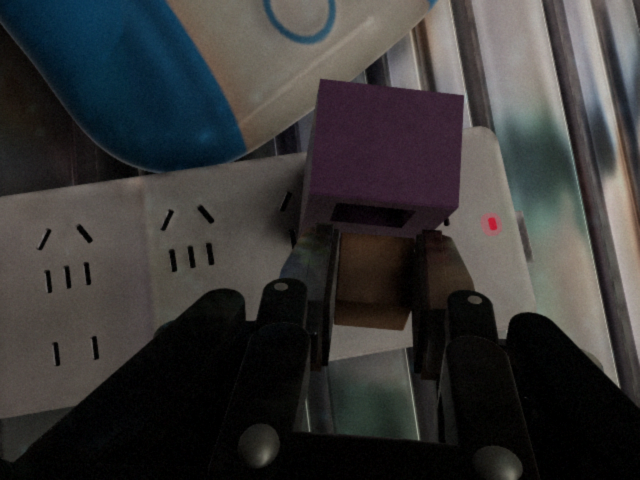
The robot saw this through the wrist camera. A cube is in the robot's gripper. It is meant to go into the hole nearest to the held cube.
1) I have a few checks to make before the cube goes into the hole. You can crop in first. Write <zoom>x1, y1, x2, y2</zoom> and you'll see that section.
<zoom>260, 150, 450, 340</zoom>
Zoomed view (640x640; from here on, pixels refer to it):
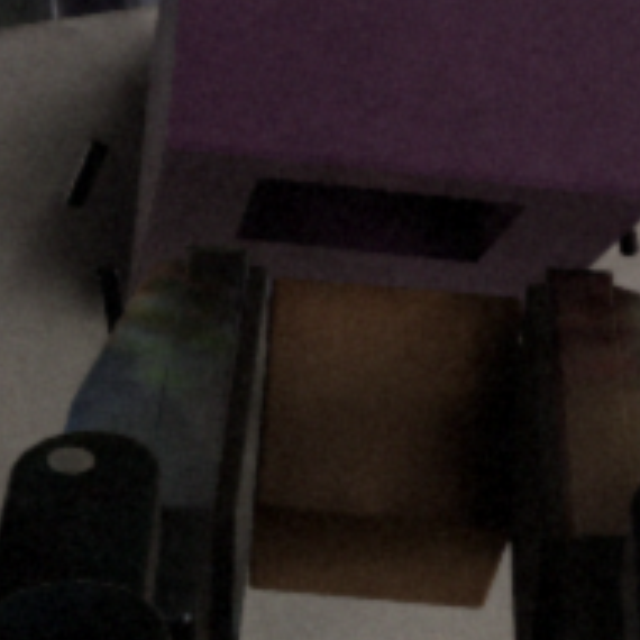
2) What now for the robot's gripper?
Tilt the cube's rear end 13° further from the camera, pivoting on its leading end. Roll it 5° clockwise, as seen from its rear end. Move the cube 1.8 mm to the left and 3.6 mm nearer to the camera. Then push it straight in.
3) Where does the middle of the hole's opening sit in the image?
[373, 222]
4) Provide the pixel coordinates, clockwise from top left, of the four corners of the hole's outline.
[258, 176], [527, 205], [477, 263], [234, 238]
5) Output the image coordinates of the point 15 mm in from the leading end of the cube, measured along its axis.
[377, 507]
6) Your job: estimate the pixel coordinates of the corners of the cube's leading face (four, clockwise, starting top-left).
[272, 273], [522, 295], [493, 393], [264, 374]
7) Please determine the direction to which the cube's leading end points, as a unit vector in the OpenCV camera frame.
[0.09, -0.90, 0.43]
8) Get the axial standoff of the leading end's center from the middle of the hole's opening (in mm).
8.6 mm
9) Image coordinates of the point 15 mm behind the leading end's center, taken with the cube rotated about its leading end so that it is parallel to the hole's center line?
[374, 518]
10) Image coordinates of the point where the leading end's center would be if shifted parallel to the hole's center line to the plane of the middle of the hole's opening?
[395, 234]
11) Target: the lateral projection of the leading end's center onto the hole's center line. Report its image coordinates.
[365, 325]
